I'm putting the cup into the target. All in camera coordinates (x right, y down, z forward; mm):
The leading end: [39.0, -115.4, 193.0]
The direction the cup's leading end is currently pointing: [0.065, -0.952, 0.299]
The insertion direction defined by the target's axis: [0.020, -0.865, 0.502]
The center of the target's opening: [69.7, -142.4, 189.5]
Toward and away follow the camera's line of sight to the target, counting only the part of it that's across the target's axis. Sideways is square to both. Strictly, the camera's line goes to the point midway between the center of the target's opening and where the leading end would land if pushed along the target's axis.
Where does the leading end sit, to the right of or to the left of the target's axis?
left
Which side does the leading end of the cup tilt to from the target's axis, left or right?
right
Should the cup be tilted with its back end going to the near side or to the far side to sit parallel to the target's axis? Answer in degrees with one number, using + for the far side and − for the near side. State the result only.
-10
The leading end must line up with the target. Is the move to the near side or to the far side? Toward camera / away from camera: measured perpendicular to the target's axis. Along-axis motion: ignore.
near side
